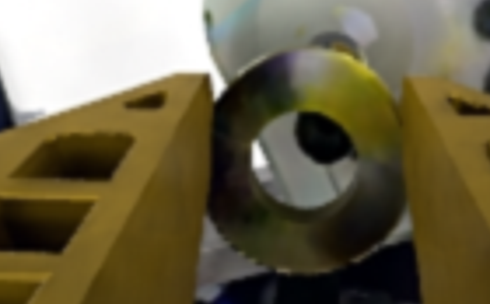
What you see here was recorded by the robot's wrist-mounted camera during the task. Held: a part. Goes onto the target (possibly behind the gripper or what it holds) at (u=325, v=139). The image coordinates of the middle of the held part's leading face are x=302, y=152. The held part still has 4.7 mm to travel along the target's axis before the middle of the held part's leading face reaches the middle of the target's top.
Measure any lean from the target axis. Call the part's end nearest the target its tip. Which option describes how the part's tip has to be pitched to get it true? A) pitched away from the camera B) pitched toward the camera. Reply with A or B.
B
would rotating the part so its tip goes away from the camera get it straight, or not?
no
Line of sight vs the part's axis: 21.6°
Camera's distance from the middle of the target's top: 10.8 cm
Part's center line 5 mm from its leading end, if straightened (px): x=298, y=170
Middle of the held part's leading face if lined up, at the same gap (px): x=323, y=155
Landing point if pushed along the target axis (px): x=304, y=137
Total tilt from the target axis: 12.4°
